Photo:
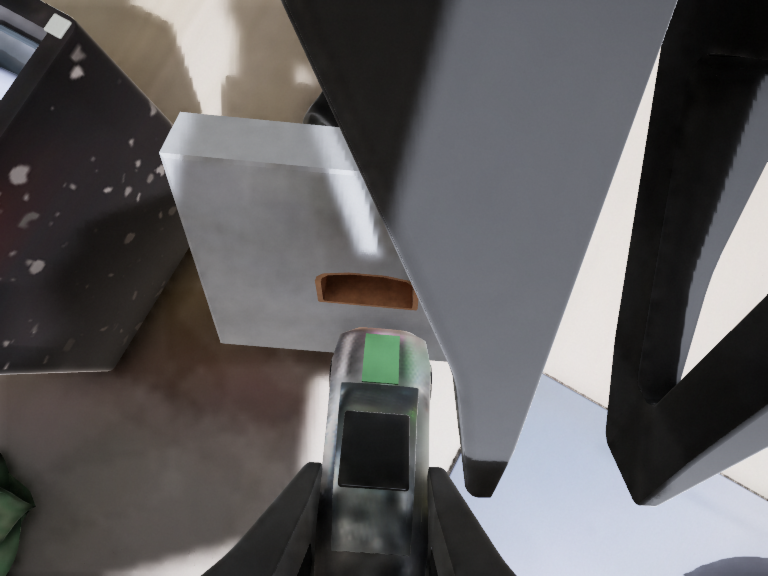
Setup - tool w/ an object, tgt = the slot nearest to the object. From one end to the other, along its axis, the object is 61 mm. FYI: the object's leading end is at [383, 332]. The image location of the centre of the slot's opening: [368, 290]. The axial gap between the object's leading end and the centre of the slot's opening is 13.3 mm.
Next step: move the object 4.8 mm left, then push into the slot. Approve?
Yes. It's already straight, so go ahead.
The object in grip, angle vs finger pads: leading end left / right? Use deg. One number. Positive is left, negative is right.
0
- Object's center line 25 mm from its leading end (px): [378, 424]
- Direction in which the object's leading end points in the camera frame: [0.05, -0.77, 0.64]
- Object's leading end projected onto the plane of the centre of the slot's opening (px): [385, 291]
